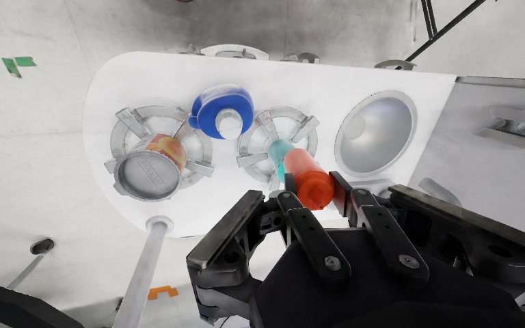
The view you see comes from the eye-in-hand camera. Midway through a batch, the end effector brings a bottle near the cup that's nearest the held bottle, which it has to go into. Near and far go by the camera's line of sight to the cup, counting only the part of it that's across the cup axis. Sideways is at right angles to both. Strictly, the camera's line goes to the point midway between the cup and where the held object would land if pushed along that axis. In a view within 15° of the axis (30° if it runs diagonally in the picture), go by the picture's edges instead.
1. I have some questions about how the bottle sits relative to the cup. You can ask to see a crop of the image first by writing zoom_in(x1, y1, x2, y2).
zoom_in(260, 110, 420, 270)
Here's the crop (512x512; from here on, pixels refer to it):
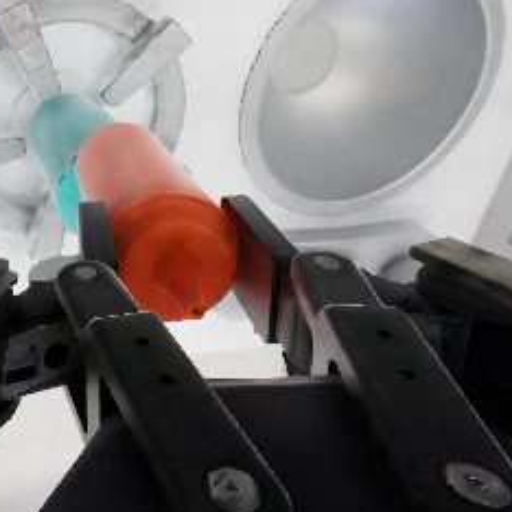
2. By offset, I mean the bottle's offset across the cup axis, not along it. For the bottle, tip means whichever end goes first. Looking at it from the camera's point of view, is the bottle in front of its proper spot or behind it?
front
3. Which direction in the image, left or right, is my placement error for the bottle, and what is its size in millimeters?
Right, 8 mm
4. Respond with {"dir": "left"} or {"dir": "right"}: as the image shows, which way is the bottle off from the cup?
{"dir": "right"}
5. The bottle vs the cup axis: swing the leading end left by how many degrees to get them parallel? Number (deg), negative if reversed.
4
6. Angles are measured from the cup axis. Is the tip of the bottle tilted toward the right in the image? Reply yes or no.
yes
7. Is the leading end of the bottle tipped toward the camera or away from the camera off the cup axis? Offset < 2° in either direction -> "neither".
away
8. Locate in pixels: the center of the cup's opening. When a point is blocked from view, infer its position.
(112, 191)
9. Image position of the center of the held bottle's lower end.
(120, 166)
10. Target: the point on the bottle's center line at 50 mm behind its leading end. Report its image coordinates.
(145, 211)
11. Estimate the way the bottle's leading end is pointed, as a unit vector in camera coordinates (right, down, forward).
[0.02, -0.28, 0.96]
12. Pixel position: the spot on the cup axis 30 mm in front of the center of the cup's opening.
(142, 231)
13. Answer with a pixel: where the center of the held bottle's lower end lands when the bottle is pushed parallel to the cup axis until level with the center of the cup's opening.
(113, 158)
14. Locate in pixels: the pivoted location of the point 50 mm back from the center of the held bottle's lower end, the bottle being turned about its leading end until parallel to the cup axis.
(179, 237)
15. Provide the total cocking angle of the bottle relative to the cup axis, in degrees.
17°
